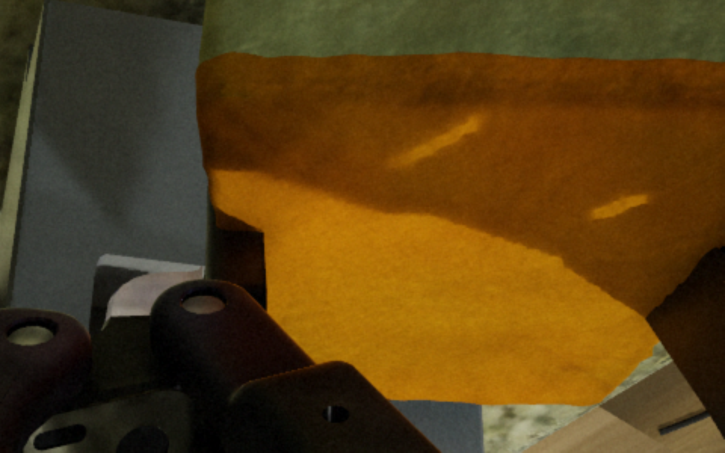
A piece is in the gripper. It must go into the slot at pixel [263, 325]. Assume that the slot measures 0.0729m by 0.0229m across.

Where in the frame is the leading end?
(416,356)
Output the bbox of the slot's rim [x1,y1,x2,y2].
[85, 252, 425, 396]
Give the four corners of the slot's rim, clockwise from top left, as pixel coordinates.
(96,252), (421,292), (425,396), (85,361)
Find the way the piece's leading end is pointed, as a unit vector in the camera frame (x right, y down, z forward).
[0.04, 0.47, 0.88]
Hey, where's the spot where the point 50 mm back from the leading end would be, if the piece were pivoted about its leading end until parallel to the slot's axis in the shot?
(544,282)
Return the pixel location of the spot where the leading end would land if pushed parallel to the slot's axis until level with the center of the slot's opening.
(378,378)
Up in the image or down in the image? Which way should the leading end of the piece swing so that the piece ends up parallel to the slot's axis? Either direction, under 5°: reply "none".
none
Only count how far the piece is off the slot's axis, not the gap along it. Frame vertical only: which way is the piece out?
Toward the bottom
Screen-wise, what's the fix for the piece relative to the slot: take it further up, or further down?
Take it further up on the screen.
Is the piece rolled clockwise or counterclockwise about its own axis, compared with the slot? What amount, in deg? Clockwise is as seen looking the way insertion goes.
Clockwise, 1.0°
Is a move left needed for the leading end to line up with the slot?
Yes
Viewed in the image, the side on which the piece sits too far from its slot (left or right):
Right
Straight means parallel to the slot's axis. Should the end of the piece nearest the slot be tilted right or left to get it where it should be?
left
